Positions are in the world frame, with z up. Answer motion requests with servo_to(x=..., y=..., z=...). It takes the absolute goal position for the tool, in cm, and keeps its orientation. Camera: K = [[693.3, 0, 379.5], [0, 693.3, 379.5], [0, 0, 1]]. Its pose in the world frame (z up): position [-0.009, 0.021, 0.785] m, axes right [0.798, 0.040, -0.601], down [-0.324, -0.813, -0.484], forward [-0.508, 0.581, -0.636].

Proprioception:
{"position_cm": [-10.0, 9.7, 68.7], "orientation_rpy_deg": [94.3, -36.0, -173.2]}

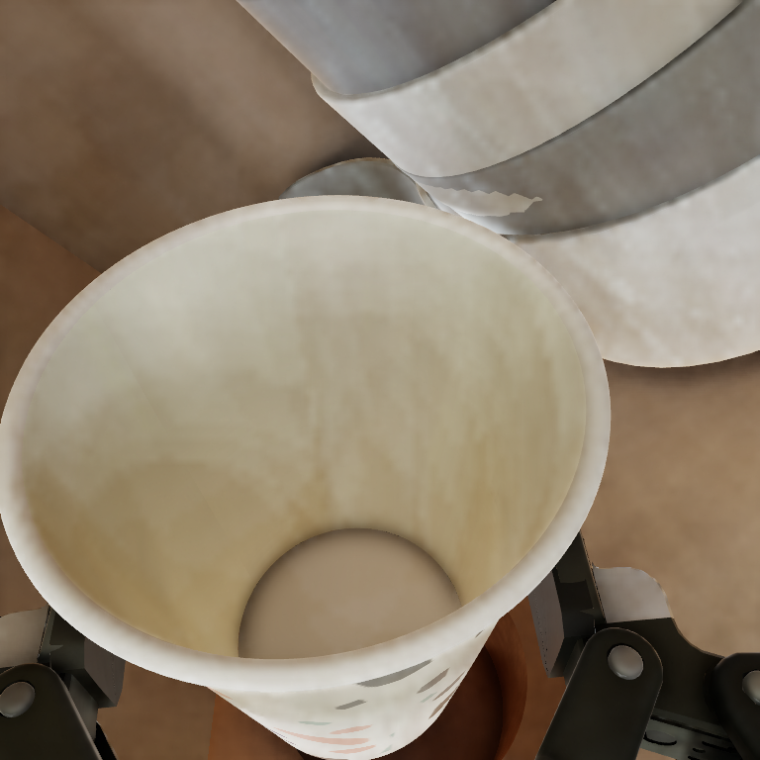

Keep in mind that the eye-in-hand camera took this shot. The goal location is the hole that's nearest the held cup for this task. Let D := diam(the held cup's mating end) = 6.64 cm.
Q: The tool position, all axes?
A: [-10.0, 9.7, 68.7]
